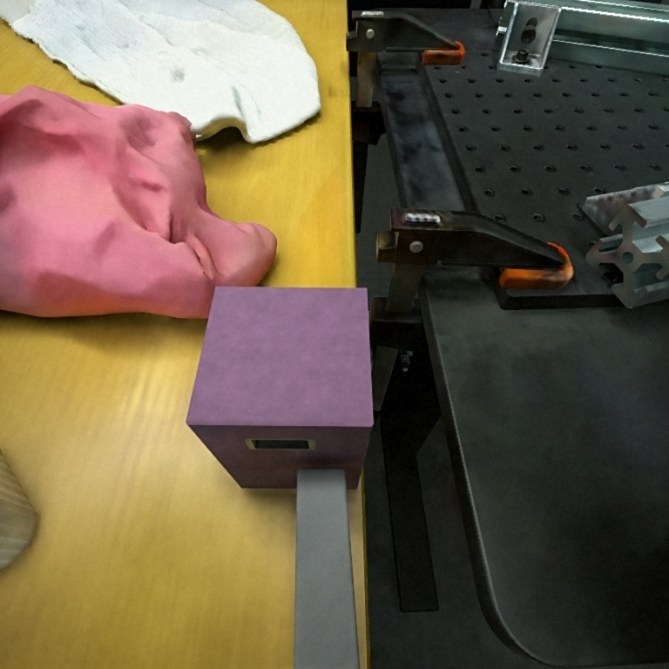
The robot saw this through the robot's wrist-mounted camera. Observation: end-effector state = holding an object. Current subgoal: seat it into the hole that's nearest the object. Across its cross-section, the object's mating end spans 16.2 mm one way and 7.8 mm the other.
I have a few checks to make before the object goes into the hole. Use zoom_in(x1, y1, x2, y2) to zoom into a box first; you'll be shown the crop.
zoom_in(120, 399, 390, 669)
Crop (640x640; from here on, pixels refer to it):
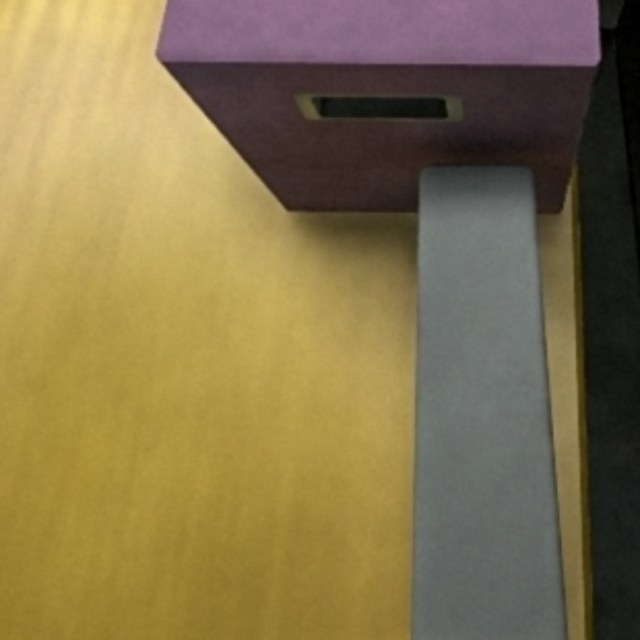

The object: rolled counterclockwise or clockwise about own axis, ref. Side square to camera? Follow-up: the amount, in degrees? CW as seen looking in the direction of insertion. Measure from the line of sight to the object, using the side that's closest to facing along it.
counterclockwise, 3°

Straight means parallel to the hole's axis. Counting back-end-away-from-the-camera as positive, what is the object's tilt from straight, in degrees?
-16 degrees

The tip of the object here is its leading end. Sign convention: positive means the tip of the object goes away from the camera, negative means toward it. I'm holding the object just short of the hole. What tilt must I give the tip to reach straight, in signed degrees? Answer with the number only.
-16

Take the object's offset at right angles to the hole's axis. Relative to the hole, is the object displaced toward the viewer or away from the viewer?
Away from the viewer

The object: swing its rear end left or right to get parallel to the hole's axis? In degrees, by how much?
left, 2°

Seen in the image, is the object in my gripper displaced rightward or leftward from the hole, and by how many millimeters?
Rightward, 13.4 mm
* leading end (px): (475, 172)
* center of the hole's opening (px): (380, 108)
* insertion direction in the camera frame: [0.01, -0.84, 0.55]
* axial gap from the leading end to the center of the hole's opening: 3.3 mm
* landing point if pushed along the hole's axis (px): (476, 149)
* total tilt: 16°
